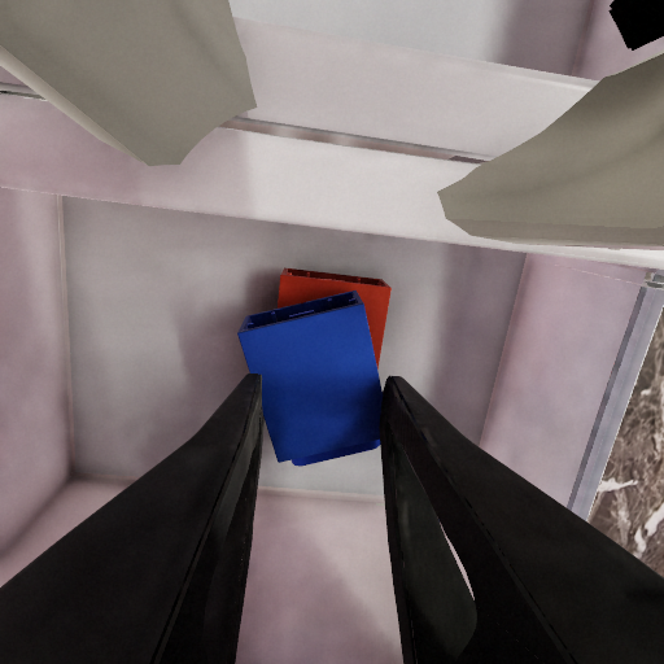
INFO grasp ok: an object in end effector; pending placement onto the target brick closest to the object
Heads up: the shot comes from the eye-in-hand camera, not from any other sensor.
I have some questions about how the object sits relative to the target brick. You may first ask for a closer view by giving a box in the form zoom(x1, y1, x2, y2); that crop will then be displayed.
zoom(220, 170, 520, 470)
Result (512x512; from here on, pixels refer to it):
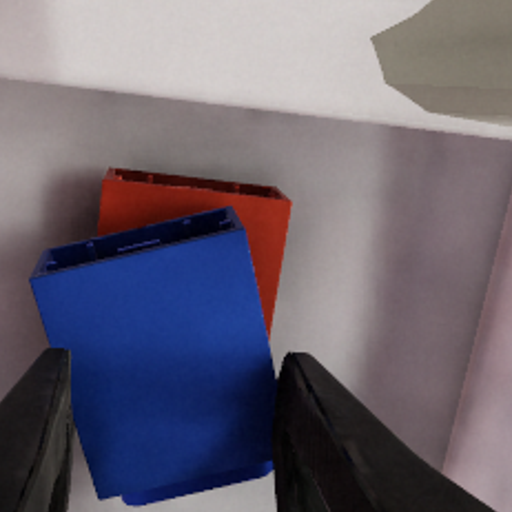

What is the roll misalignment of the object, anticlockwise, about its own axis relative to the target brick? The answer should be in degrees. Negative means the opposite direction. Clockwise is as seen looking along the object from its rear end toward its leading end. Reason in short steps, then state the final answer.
Across its leading end, its midline runs from [74, 353] to [254, 311]
Matched to the target brick, that would run from [71, 323] to [255, 341]
So it's rolled about 20° anticlockwise
=> +20

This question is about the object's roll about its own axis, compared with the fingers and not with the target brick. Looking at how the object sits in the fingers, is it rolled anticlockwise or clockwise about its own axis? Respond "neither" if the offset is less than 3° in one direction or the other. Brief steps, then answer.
Across its leading end, its midline runs from [74, 353] to [254, 311]
Square in the fingers, that would run from [71, 331] to [256, 334]
So it's rolled about 15° anticlockwise
=> anticlockwise

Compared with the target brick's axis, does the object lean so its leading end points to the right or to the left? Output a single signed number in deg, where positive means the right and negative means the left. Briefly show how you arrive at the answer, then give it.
Leading end at [164, 332]
10 mm back along its center line: [166, 356]
If it were straight, that would be at [165, 354]
The difference has a component of 0.7 px to the right
At about 6.32 px/mm, that's 0.7 / 6.32 = 0.1 mm
Its rear end leans asin(0.1 / 10) = 1° that way, so its leading end points to the left
=> -1

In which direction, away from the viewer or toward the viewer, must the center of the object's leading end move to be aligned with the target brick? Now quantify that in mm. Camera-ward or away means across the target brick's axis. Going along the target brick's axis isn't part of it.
5.0 mm toward

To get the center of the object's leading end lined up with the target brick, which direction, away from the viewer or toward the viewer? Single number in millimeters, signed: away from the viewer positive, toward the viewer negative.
-5.0

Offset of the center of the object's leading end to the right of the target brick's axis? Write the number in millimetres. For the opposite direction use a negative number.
-3.9

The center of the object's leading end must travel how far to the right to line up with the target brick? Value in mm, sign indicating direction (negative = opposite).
+3.9
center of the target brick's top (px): [184, 300]
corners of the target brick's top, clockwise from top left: [101, 177], [294, 200], [259, 411], [81, 394]
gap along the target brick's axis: 1.7 mm
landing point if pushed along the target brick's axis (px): [164, 329]
